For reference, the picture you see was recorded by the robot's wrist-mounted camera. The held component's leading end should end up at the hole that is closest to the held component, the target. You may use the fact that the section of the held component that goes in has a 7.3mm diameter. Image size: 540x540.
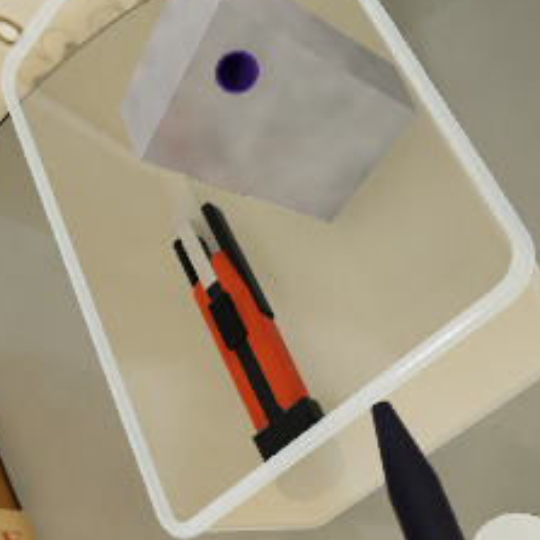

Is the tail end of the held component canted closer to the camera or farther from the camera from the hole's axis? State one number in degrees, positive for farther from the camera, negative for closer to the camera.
-5
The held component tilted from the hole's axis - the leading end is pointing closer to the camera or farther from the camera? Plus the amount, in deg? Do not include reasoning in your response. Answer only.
farther, 5 degrees
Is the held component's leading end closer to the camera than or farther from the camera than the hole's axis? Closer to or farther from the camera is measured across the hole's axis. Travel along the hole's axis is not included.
closer
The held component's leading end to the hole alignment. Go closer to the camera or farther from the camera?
farther
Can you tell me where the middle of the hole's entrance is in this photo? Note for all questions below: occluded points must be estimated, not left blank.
[237, 72]
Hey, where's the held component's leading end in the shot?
[378, 402]
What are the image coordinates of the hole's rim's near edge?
[229, 55]
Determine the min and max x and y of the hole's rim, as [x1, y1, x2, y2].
[218, 53, 255, 90]
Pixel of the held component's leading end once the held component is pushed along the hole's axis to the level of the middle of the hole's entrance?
[233, 63]
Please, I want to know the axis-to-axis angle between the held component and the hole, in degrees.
5 degrees
